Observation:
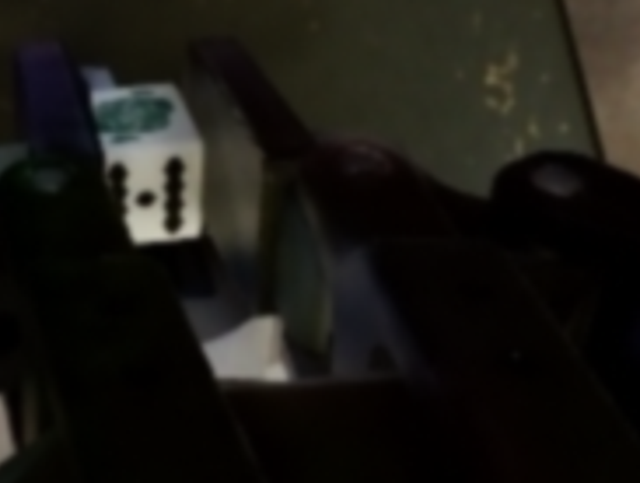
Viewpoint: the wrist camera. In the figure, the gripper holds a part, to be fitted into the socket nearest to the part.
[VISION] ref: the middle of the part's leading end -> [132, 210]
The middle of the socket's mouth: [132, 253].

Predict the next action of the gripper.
Turn the part 4 degrees clockwise, as seen from its back end. Then slide it straight in.
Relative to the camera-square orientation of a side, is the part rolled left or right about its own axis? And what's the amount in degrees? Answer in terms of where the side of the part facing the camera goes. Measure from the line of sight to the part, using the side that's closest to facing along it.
Right, 14 degrees
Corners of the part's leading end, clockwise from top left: [65, 183], [173, 172], [202, 240], [87, 253]
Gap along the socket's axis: 7.5 mm
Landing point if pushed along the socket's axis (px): [129, 253]
